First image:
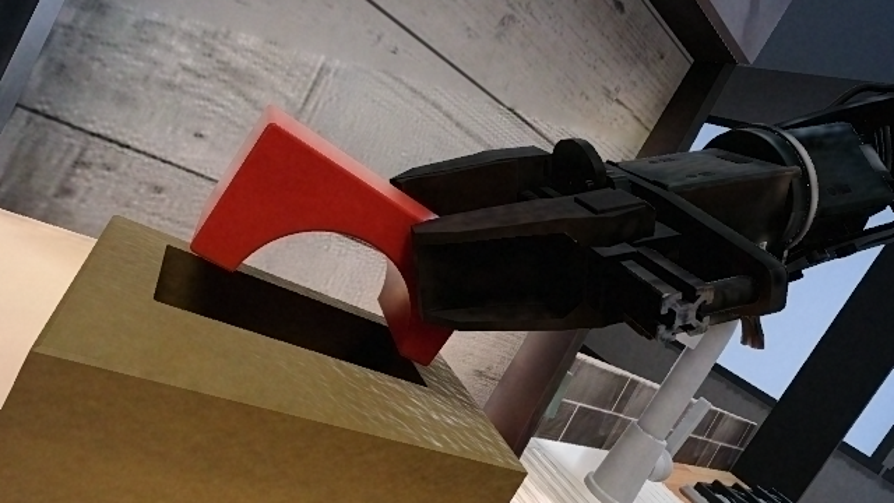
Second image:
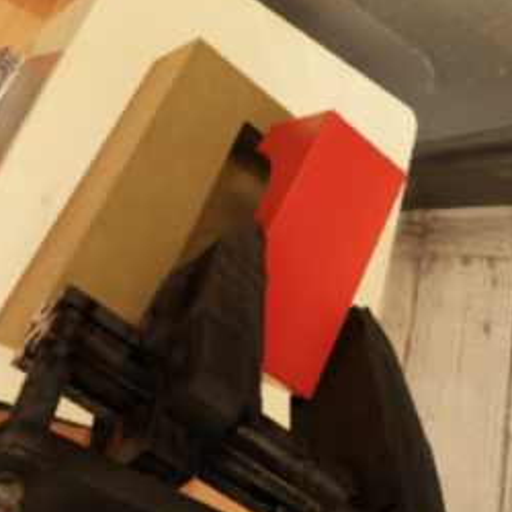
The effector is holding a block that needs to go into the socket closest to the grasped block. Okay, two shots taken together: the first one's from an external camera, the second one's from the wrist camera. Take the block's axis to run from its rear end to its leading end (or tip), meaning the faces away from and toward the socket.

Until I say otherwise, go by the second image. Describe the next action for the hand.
Tilt the block's rear end 2° toward the top of the picture and 6° to the far side, pivoting on its leading end. Turn it 3° counterclockwise, as seen from its rear end. Then slide it straight in.
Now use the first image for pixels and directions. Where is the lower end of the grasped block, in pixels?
(315, 289)
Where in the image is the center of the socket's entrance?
(299, 317)
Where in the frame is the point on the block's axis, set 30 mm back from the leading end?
(387, 188)
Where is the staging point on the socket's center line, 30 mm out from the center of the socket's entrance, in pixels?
(358, 210)
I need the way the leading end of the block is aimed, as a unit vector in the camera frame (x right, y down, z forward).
[-0.59, 0.80, 0.13]
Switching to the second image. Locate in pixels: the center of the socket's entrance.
(241, 243)
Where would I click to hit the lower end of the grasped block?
(257, 242)
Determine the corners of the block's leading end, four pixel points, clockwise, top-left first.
(270, 124), (339, 180), (243, 375), (158, 319)
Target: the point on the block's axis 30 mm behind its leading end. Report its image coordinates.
(322, 246)
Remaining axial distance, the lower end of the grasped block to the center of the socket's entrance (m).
0.0081 m
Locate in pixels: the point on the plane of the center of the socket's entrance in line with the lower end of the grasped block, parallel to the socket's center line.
(240, 243)
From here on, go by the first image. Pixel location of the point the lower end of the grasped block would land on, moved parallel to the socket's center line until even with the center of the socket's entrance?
(300, 317)
